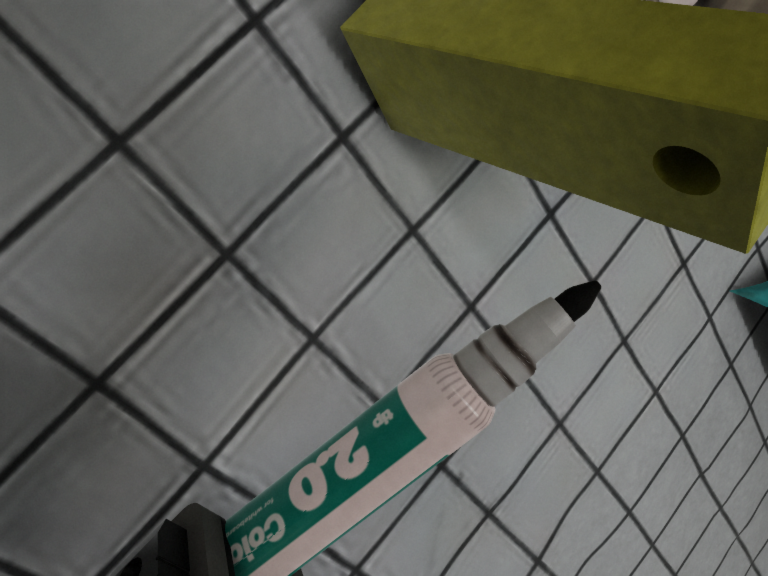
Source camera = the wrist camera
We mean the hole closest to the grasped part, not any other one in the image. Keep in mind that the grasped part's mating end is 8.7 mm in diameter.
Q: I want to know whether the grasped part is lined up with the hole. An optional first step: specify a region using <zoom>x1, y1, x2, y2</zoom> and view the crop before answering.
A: <zoom>418, 40, 768, 390</zoom>
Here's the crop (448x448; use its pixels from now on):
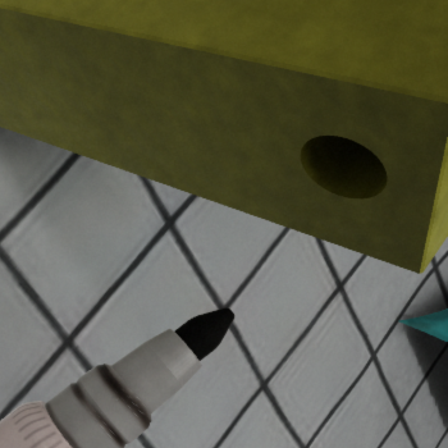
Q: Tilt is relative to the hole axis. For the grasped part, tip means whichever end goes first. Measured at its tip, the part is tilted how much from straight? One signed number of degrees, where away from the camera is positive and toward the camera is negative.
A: -15.9°
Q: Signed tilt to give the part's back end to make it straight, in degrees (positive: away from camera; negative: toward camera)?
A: -15.9°
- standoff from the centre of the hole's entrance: 27.0 mm
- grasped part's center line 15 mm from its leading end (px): [146, 377]
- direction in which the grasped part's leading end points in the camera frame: [0.76, -0.63, -0.14]
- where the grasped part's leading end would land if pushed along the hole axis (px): [333, 174]
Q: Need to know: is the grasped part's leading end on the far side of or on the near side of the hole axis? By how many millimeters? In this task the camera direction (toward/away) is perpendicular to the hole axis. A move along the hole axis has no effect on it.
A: 2.2 mm to the far side
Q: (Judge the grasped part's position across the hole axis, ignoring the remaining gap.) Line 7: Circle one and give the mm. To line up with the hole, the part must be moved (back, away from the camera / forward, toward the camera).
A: Forward, toward the camera, 2.2 mm
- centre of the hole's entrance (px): [342, 168]
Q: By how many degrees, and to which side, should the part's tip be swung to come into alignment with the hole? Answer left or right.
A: 15.7 degrees, left
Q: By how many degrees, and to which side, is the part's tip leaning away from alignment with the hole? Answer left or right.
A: 15.7 degrees, right
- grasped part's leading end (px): [231, 311]
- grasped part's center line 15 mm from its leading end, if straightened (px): [170, 394]
